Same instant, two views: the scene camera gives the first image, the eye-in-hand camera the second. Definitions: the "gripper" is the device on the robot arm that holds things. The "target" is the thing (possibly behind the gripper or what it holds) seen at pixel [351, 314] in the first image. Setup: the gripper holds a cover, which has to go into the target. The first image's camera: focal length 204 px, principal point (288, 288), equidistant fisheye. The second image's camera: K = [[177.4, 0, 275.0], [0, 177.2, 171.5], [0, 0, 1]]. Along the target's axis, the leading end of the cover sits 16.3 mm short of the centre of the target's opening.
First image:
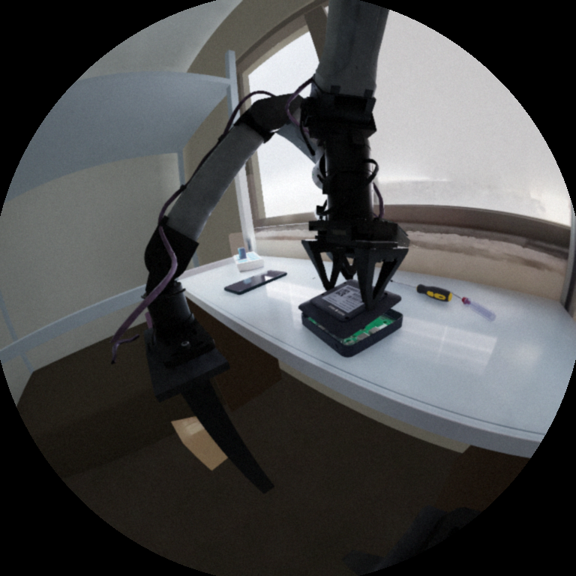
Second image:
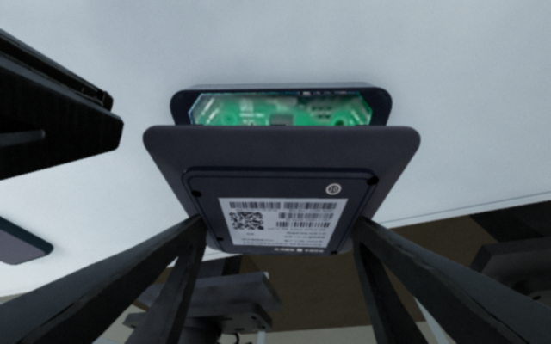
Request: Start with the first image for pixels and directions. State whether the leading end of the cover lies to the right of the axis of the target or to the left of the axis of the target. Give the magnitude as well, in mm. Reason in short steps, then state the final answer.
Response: Leading end at (348, 304), target at (351, 314)
Gap along the axis ≈ 16.3 mm
Pushed straight in, it lands at (348, 315)
Its miss has a component of 2.9 px left
Scale that way ≈ 0.71 px/mm
Offset = 2.9 / 0.71 = 4.1 mm
So: 4.1 mm left
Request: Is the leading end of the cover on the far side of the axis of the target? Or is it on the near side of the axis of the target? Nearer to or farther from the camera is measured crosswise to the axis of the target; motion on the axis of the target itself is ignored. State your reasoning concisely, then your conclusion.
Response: The first image: leading end at (348, 304), target at (351, 314)
The second image: leading end at (278, 206), target at (279, 182)
Let g be the gap along the axis, d the offset away from the first image's camera, and s the offset to the right in the first image
s ≈ -4.1 mm
In the first image it looks 12.8 mm out along the axis: 0.88 g + 0.47 d = 12.8
In the second image it looks 14.1 mm out along the axis: 0.61 g - 0.51 d - 0.6 s = 14.1
Solving: g = 16.3 mm, d = -3.3 mm
So: near side
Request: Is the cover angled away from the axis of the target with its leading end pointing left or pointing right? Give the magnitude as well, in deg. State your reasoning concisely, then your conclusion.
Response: Leading end at (348, 304)
10 mm back along its center line: (347, 298)
If it were straight, that would be at (348, 298)
The difference has a component of 0.9 px left
At about 0.74 px/mm, that's 0.9 / 0.74 = 1.2 mm
Its tail end leans asin(1.2 / 10) = 7° that way, so its leading end points right
So: 7 degrees right
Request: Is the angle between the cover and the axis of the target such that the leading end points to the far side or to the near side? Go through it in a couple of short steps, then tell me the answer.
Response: If it were straight, the cover would be seen about 64° from end-on
It's seen about 59° from end-on
Its tail end leans 64 - 59 = 5° to the near side, so its leading end points to the far side
So: far side
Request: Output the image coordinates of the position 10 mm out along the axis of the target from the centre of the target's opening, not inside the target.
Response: (351, 308)
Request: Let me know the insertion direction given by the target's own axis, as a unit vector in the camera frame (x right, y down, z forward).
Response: [0.12, 0.93, 0.33]
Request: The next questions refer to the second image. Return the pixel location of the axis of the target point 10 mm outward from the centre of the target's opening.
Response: (279, 192)
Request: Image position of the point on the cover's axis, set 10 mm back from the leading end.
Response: (278, 221)
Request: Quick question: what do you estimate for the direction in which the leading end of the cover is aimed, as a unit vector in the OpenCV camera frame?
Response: [0.03, -0.69, 0.72]
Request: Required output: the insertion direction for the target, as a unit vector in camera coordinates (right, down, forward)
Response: [0.03, -0.57, 0.82]
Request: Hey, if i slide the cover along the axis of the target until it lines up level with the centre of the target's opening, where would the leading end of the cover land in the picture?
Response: (278, 188)
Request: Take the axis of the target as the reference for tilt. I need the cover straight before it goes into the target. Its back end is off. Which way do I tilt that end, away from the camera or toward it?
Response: Toward the camera.
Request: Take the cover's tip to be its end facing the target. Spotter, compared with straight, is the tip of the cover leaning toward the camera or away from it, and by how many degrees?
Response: Toward the camera, 9°
